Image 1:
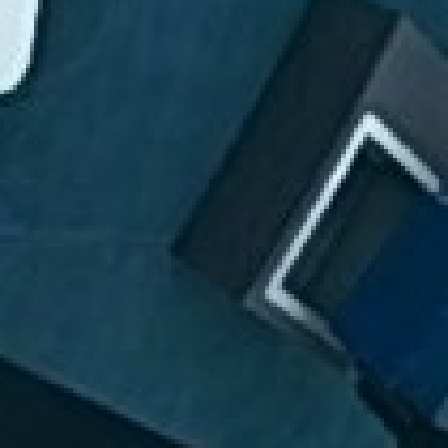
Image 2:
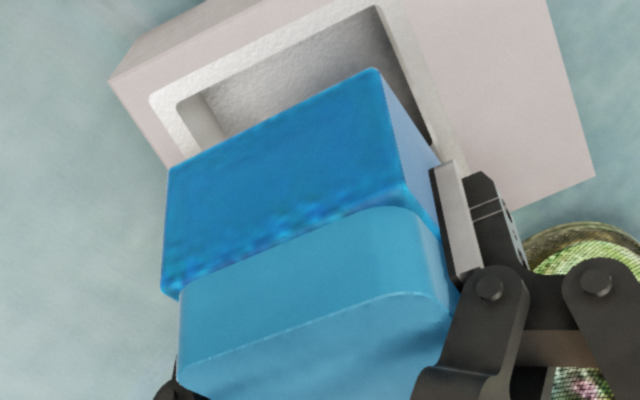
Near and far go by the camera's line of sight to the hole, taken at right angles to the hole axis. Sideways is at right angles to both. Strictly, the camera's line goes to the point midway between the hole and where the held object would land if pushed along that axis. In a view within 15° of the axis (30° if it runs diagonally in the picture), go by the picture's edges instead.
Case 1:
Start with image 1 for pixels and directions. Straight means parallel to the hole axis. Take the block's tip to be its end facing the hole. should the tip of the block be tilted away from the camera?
yes
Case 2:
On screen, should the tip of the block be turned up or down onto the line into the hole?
down
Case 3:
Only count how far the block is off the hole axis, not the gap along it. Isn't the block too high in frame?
No
